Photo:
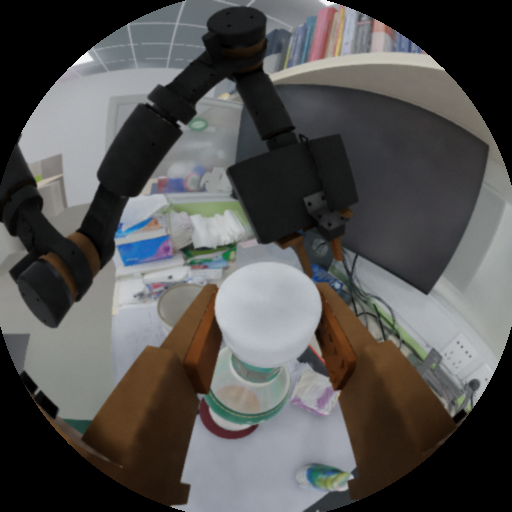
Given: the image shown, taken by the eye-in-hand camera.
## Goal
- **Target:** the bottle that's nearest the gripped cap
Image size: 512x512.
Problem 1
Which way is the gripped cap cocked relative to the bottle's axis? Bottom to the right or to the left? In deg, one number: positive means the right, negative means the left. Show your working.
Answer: Bottom at (267, 324)
10 mm back along its center line: (268, 309)
If it were straight, that would be at (274, 304)
The difference has a component of 4.4 px to the left
At about 3.4 px/mm, that's 4.4 / 3.4 = 1.3 mm
Its tail end leans asin(1.3 / 10) = 7° that way, so its bottom points to the right
Answer: 7
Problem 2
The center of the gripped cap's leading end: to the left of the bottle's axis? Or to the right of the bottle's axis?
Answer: Left
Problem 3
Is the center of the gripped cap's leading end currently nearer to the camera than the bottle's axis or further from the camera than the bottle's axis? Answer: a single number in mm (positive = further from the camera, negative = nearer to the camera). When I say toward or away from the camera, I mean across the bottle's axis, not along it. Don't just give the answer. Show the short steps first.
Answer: Bottom at (267, 324), bottle at (260, 352)
Gap along the axis ≈ 29.7 mm
Pushed straight on, it lands at (253, 360)
Its miss has a component of 10.1 px nearer to the camera
Scale that way ≈ 1.83 px/mm
Offset = 10.1 / 1.83 = 5.5 mm
Answer: -5.5
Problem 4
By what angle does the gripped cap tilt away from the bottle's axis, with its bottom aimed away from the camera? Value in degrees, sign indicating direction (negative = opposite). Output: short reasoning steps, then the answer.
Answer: If it were straight, the gripped cap would be seen about 38° from end-on
It's seen about 25° from end-on
Its tail end leans 38 - 25 = 13° nearer to the camera, so its bottom points further from the camera
Answer: 13
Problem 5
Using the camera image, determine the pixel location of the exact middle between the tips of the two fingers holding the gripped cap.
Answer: (267, 301)
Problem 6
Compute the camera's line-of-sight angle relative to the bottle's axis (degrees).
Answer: 29°
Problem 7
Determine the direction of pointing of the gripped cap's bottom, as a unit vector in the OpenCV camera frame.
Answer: [0.04, 0.73, 0.68]
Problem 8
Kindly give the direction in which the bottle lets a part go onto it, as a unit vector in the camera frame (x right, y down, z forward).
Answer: [-0.17, 0.83, 0.53]
